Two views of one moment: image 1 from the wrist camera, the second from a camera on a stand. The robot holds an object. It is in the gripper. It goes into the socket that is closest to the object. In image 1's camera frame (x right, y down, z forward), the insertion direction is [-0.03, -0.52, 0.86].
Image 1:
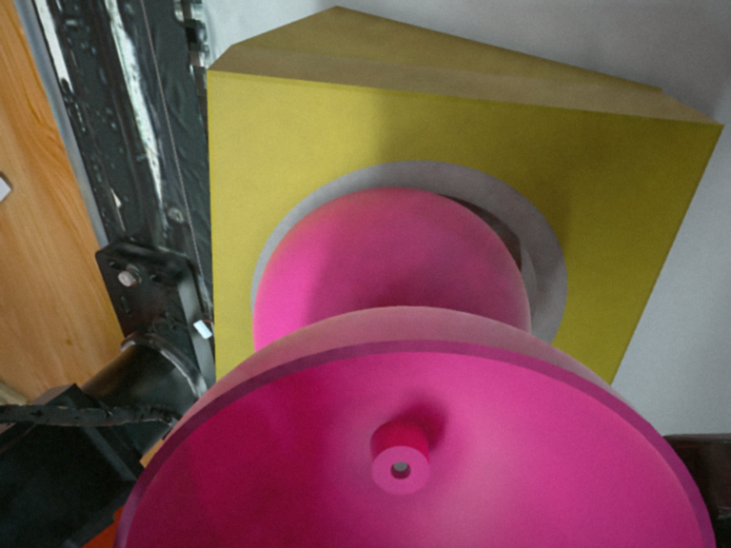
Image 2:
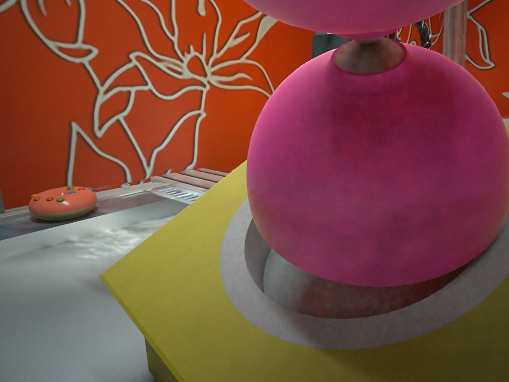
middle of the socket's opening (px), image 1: [409, 310]
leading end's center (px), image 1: [390, 320]
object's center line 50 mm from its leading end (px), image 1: [396, 405]
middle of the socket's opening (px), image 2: [356, 216]
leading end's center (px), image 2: [371, 181]
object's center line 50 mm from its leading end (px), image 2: [367, 46]
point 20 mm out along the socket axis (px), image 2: [341, 172]
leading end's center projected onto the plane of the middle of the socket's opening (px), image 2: [378, 206]
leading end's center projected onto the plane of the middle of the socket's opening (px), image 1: [387, 299]
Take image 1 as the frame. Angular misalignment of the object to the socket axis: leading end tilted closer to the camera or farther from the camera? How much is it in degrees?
farther, 13°
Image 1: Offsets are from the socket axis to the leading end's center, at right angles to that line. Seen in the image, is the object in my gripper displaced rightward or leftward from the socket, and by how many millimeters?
Leftward, 6.5 mm
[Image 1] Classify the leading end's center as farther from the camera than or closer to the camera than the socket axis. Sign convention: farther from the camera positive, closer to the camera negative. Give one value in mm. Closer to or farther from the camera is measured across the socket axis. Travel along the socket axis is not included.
-5.4
